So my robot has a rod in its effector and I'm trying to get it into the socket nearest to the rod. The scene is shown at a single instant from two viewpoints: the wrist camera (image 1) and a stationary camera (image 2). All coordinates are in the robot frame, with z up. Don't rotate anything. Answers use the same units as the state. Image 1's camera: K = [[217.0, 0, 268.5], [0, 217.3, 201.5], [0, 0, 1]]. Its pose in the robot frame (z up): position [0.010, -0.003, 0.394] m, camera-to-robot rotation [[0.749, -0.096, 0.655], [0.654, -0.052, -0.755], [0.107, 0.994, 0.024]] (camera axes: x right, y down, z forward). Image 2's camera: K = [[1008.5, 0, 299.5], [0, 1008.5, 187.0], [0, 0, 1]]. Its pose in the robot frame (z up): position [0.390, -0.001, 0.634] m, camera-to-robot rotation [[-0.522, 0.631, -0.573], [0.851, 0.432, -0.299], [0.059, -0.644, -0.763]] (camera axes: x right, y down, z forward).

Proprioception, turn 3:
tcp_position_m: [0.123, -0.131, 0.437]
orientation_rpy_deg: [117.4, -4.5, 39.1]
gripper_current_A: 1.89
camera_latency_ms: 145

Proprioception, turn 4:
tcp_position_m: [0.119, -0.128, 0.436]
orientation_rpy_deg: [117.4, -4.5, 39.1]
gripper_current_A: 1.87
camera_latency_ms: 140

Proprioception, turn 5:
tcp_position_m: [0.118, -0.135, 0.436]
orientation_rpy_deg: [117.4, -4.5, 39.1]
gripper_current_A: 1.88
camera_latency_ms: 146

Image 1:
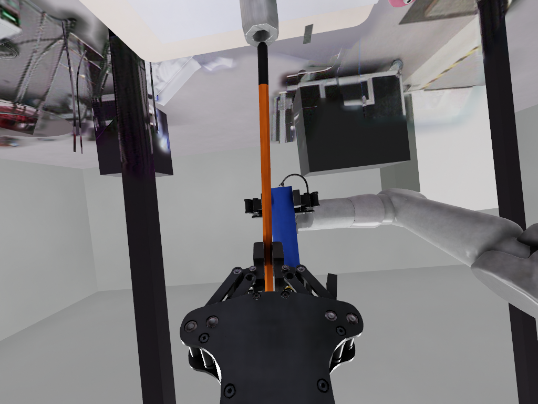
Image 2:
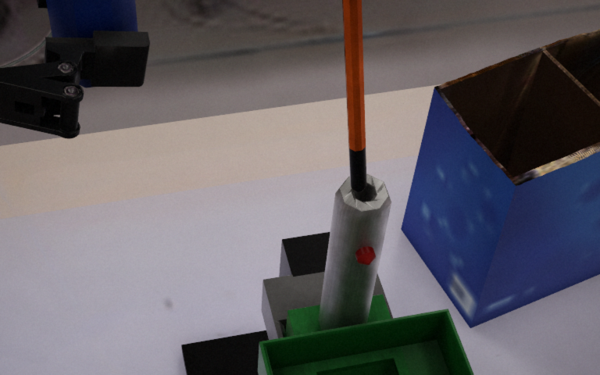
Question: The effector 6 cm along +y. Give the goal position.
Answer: [0.118, -0.075, 0.436]

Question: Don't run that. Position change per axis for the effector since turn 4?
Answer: [-0.001, -0.007, 0.000]

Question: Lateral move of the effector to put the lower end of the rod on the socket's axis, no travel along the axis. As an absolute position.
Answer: [0.116, -0.133, 0.436]
